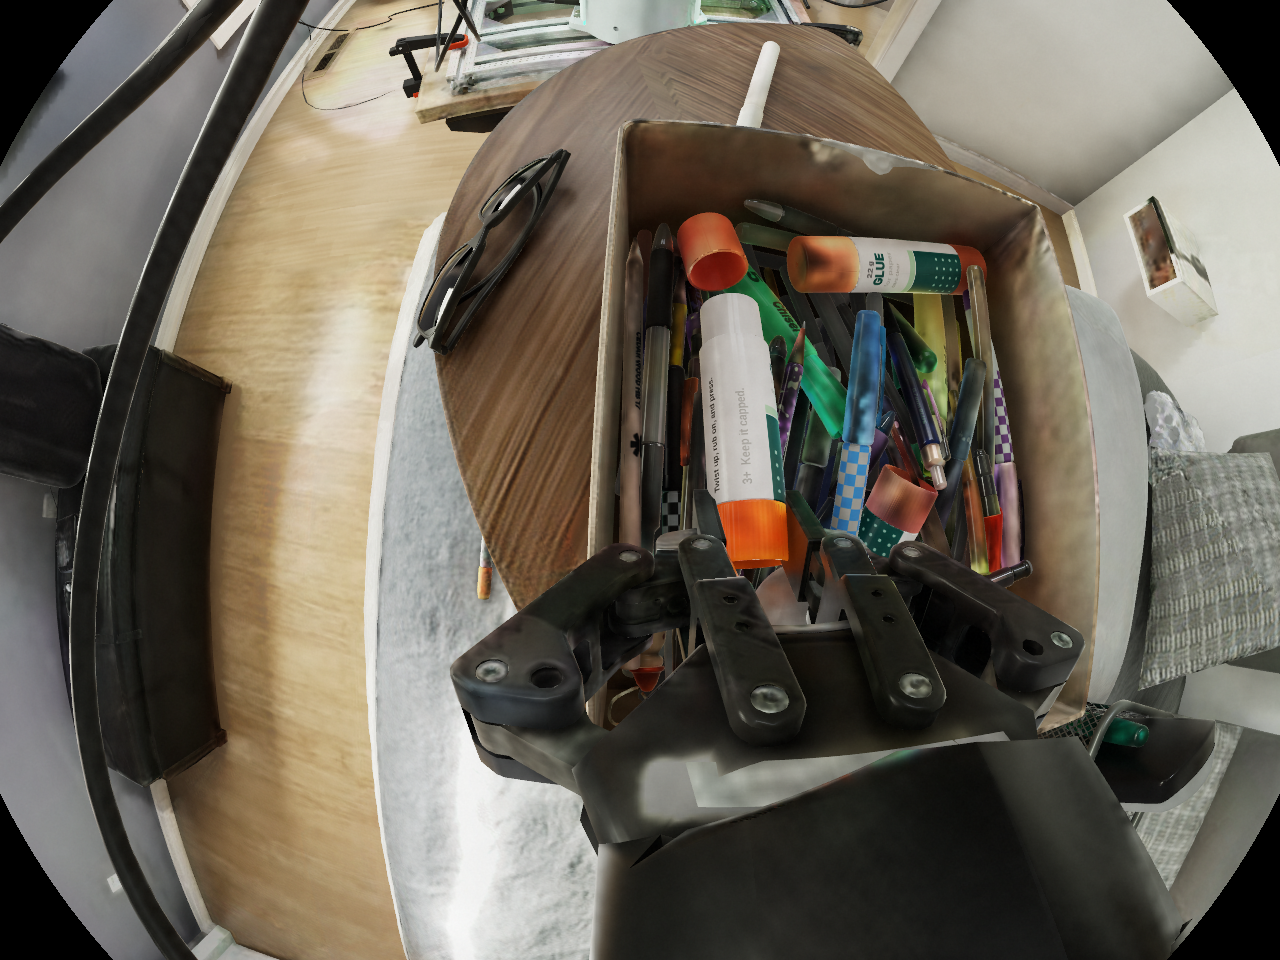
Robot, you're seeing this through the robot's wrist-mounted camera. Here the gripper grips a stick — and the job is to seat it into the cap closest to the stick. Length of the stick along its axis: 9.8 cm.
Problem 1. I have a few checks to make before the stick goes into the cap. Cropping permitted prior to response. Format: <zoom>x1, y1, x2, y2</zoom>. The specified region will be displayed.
<zoom>550, 160, 900, 510</zoom>
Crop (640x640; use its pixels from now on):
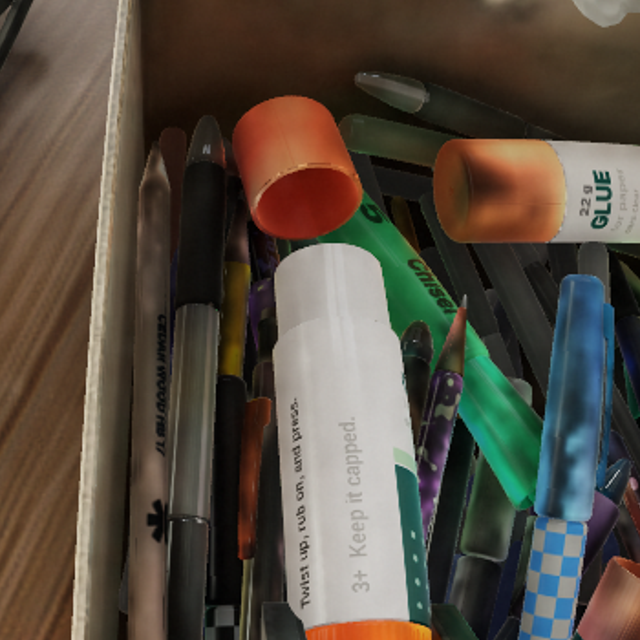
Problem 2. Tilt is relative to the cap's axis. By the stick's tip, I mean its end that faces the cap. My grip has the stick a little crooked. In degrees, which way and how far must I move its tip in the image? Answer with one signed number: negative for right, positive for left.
9°
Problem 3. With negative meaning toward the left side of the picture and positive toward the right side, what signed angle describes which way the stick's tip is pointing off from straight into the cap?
+9°
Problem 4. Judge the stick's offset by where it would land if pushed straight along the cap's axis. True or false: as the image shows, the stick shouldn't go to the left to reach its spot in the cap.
True
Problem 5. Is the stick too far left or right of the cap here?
left
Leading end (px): (328, 276)
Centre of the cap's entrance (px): (307, 203)
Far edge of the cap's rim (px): (318, 234)
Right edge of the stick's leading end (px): (381, 267)
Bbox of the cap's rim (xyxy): [256, 168, 358, 237]
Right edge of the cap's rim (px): (357, 189)
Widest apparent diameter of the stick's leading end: 107 px
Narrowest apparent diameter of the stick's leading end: 62 px
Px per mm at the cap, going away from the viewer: 2.8
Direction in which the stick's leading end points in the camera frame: [-0.01, -0.96, 0.29]
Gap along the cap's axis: 21.6 mm
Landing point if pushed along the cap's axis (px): (304, 204)
